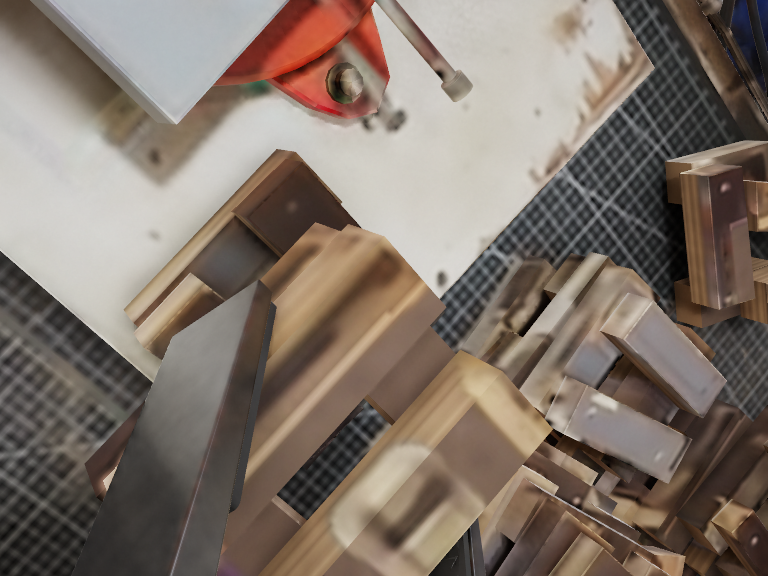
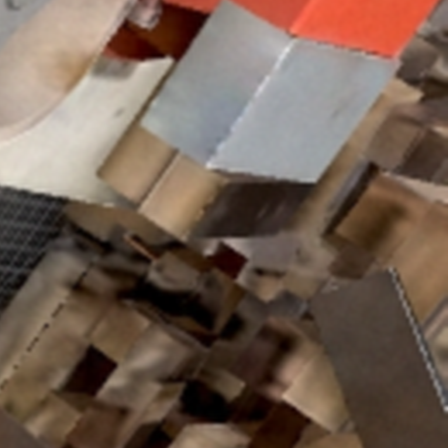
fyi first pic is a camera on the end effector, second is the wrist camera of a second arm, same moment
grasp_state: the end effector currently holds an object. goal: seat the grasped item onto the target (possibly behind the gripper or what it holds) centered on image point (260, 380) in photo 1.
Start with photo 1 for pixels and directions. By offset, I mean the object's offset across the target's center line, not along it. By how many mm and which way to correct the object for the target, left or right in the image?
2.5 mm right
